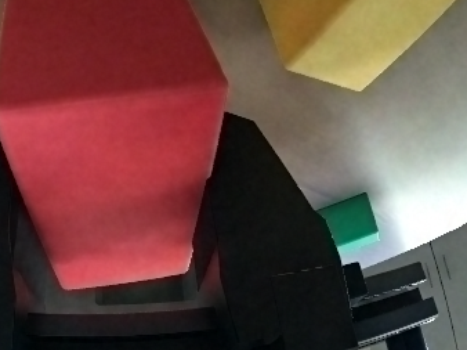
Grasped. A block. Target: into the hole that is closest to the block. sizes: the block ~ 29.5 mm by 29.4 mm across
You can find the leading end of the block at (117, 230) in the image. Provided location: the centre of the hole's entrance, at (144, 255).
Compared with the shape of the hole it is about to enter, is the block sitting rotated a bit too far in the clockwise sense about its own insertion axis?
No
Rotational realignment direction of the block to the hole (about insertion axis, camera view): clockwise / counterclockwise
clockwise
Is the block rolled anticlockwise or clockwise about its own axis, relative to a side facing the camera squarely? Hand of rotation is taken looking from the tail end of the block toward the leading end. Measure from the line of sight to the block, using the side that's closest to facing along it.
anticlockwise
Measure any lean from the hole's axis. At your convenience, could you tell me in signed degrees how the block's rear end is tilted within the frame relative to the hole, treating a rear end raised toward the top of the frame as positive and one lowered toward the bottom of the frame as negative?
+8°
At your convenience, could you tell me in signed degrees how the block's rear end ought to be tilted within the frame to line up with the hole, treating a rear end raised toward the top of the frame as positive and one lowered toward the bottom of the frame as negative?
-8°
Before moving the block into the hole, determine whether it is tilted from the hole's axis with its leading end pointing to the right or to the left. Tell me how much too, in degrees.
right, 1°
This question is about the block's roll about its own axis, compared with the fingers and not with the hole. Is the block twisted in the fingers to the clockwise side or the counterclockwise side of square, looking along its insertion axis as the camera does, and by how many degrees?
the counterclockwise side, 6 degrees
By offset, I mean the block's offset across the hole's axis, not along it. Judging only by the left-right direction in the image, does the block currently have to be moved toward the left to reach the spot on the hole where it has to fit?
No
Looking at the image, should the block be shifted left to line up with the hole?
No
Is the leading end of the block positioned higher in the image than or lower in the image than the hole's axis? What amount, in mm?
lower, 0.7 mm
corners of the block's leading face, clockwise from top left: (55, 188), (164, 174), (189, 274), (62, 292)
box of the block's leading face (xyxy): [55, 174, 189, 292]
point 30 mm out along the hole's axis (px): (147, 224)
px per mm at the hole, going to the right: 3.3
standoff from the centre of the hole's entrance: 28.0 mm
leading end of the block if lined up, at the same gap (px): (147, 227)
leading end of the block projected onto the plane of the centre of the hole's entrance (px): (120, 258)
